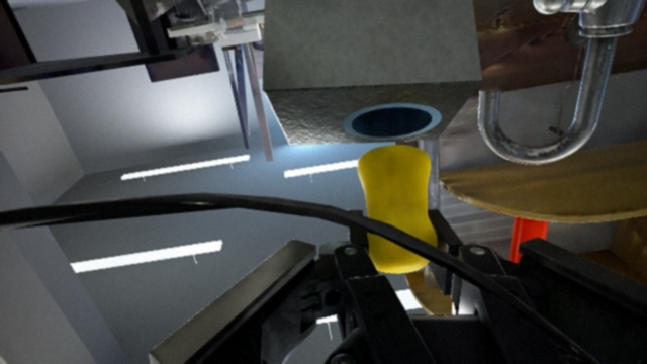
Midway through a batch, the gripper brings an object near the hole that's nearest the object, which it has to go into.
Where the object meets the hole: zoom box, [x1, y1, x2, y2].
[320, 80, 550, 310]
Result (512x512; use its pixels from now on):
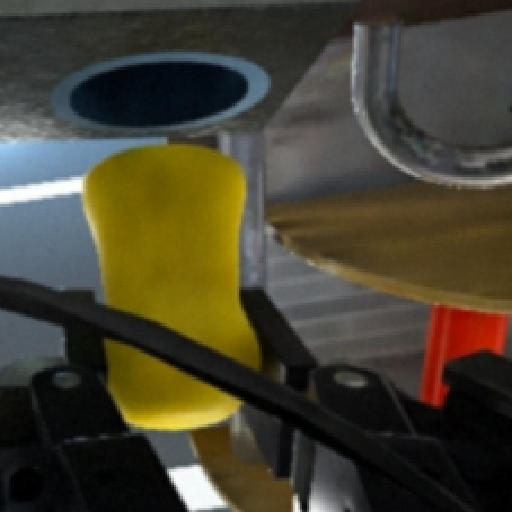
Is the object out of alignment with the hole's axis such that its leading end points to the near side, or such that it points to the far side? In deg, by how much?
9.2° to the far side
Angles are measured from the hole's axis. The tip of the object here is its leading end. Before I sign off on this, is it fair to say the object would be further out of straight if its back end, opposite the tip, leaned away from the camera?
No
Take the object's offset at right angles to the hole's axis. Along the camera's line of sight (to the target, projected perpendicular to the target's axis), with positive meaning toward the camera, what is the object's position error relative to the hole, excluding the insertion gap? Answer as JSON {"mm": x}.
{"mm": -16}
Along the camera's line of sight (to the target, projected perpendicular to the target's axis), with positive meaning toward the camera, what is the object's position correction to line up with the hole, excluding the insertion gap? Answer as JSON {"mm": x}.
{"mm": 16}
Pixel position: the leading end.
(160, 176)
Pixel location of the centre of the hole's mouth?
(156, 97)
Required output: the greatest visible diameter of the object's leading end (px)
160
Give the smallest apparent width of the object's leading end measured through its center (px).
66
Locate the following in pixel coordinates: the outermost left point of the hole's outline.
(68, 105)
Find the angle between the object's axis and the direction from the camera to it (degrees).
65.2
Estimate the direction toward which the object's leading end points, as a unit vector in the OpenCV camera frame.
[0.01, -0.93, 0.37]
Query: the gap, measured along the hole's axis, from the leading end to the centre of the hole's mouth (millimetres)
11
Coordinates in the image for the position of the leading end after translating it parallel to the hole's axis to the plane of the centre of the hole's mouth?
(157, 125)
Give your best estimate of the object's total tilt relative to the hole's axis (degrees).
9.2
